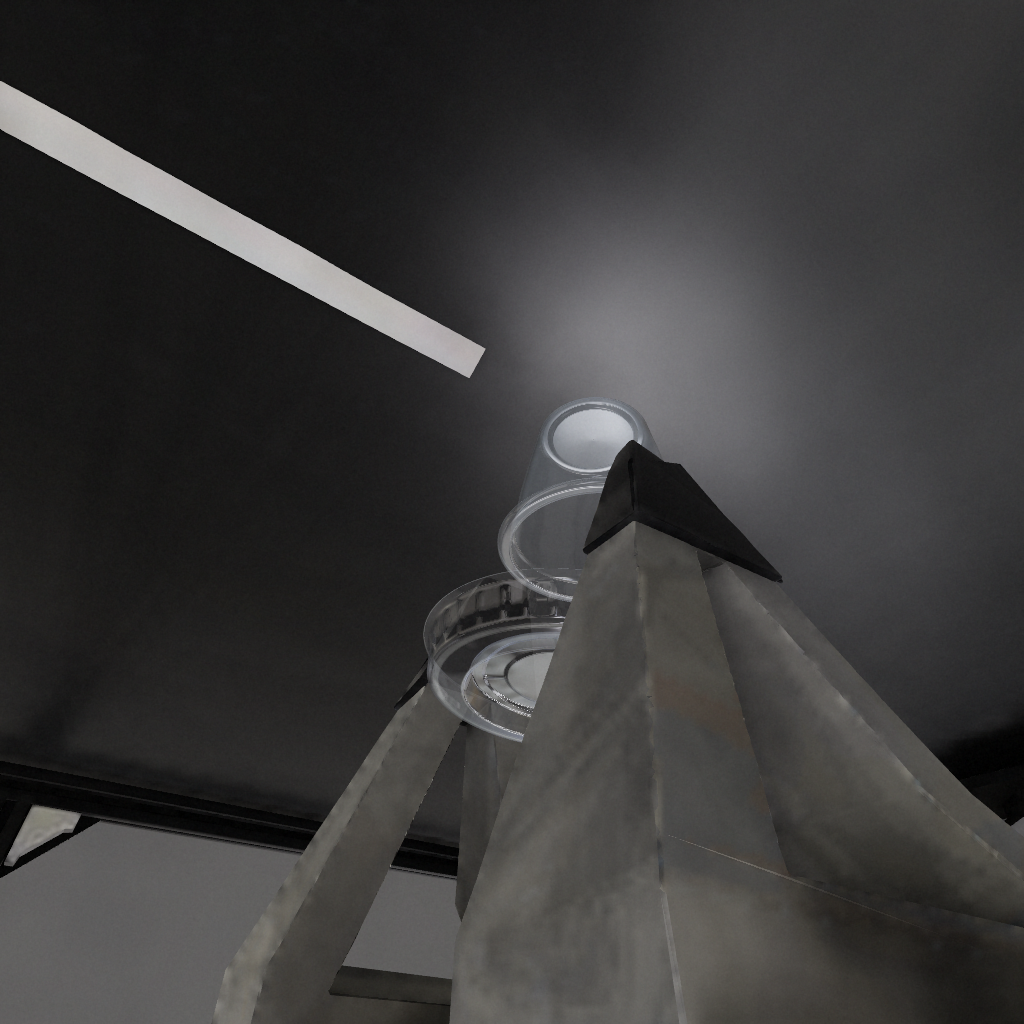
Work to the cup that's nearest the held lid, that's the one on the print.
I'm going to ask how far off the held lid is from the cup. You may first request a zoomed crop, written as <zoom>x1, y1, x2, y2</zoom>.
<zoom>230, 270, 750, 790</zoom>
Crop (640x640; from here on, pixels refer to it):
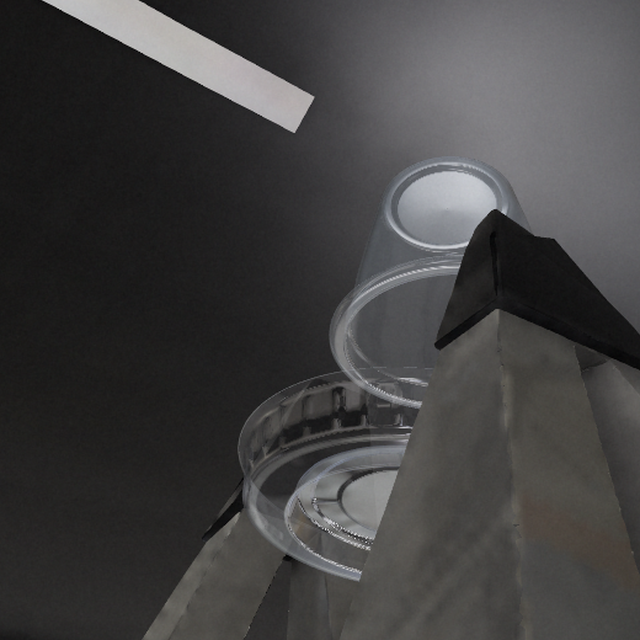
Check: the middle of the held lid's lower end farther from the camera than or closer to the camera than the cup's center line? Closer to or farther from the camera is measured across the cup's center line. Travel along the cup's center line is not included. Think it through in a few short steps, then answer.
Leading end at x=412, y=473, cup at x=453, y=347
Gap along the axis ≈ 31.9 mm
Pushed straight on, it lands at x=411, y=291
Its miss has a component of 57.2 px closer to the camera
Scale that way ≈ 3.71 px/mm
Offset = 57.2 / 3.71 = 15.4 mm
Answer: closer
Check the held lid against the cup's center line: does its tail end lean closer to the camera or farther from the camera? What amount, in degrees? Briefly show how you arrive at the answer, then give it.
If it were straight, the held lid would be seen about 63° from end-on
It's seen about 61° from end-on
Its tail end leans 63 - 61 = 2° closer to the camera, so its leading end points farther from the camera
Answer: closer, 2 deg
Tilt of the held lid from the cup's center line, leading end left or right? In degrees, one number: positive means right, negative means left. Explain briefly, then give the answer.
Leading end at x=412, y=473
10 mm back along its center line: x=409, y=544
If it were straight, that would be at x=413, y=546
The difference has a component of 4.4 px left
At about 8.01 px/mm, that's 4.4 / 8.01 = 0.5 mm
Its tail end leans asin(0.5 / 10) = 3° that way, so its leading end points right
Answer: 3
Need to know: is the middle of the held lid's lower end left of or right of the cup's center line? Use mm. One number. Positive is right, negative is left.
-6.7
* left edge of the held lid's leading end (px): x=241, y=466
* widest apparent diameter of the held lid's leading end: 359 px
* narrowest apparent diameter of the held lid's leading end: 181 px
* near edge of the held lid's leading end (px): x=404, y=366
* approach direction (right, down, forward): [0.05, -0.77, 0.64]
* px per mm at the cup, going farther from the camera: 3.4
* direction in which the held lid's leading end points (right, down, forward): [0.10, -0.74, 0.66]
